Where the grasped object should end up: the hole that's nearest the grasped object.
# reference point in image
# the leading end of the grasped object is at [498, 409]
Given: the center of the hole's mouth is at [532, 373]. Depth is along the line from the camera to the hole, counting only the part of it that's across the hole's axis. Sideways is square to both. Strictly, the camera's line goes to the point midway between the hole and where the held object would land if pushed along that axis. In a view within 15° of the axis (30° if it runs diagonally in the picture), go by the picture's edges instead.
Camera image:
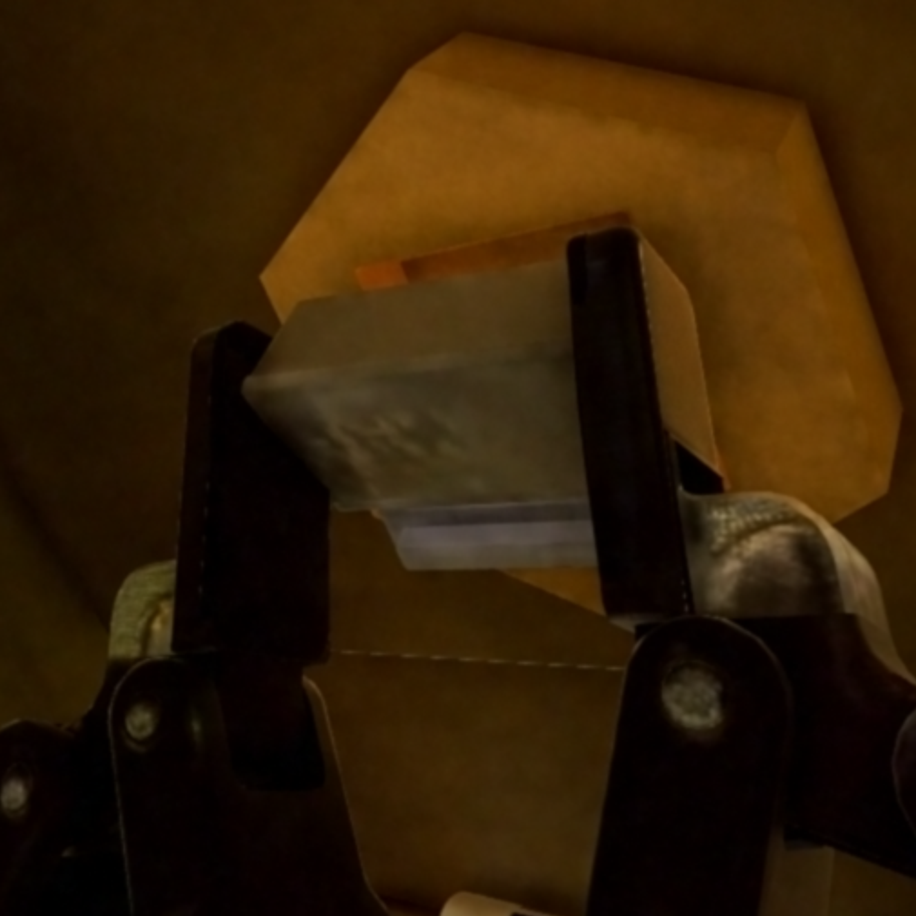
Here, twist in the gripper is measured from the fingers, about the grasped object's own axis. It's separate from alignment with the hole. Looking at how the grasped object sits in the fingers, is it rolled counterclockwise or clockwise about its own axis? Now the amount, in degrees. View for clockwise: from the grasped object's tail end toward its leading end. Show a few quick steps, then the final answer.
Across its leading end, its midline runs from [352, 422] to [668, 393]
Square in the fingers, that would run from [358, 434] to [663, 379]
So it's rolled about 6° clockwise
Final answer: clockwise, 6°

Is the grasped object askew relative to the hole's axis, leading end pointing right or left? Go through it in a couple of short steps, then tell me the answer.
Leading end at [498, 409]
10 mm back along its center line: [482, 460]
If it were straight, that would be at [468, 452]
The difference has a component of 16.1 px right
At about 8.35 px/mm, that's 16.1 / 8.35 = 1.9 mm
Its tail end leans asin(1.9 / 10) = 11° that way, so its leading end points left
Final answer: left

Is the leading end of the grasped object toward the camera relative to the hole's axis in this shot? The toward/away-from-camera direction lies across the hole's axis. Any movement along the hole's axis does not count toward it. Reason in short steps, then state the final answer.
Leading end at [498, 409], hole at [532, 373]
Gap along the axis ≈ 16.8 mm
Pushed straight in, it lands at [543, 345]
Its miss has a component of 29.7 px toward the camera
Scale that way ≈ 5.55 px/mm
Offset = 29.7 / 5.55 = 5.4 mm
Final answer: yes

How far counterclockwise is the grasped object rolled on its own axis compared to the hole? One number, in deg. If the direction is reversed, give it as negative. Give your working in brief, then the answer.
Across its leading end, its midline runs from [352, 422] to [668, 393]
Matched to the hole, that would run from [359, 436] to [662, 377]
So it's rolled about 6° clockwise
Final answer: -6
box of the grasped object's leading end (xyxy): [295, 246, 706, 533]
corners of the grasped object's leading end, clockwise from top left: [295, 298], [624, 246], [706, 522], [403, 533]
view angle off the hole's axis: 38°
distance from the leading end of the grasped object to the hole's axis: 5.4 mm
